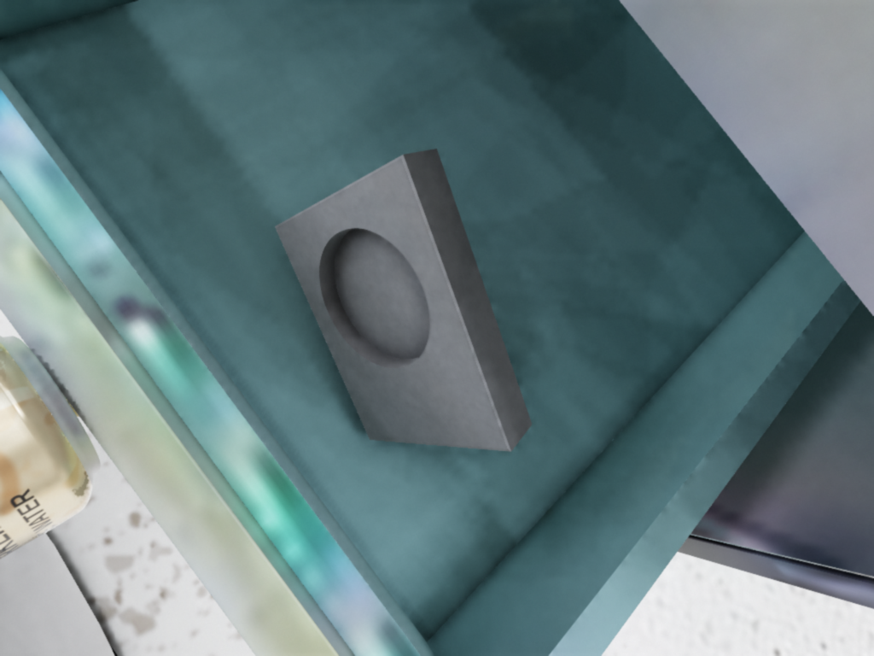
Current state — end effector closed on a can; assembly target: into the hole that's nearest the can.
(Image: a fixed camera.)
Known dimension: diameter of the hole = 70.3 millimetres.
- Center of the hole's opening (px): (370, 302)
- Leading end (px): (58, 404)
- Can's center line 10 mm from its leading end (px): (19, 421)
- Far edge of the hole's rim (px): (330, 318)
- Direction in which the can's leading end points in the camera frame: [0.59, -0.41, 0.70]
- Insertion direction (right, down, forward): [0.58, -0.39, 0.71]
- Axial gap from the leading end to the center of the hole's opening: 114.4 mm
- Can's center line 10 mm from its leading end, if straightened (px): (19, 421)
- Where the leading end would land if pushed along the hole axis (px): (328, 287)
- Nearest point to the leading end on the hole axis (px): (96, 442)
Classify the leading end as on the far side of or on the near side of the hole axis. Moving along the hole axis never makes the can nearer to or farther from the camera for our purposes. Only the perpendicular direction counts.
Far side
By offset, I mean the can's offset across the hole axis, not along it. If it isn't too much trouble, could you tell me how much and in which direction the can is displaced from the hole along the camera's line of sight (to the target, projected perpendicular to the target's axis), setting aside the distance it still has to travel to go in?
24.3 mm away from the camera
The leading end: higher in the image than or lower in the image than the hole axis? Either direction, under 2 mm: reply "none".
Higher
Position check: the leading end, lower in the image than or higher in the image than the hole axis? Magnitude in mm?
15.0 mm higher
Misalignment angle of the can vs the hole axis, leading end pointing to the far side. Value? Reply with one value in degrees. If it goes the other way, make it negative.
-1
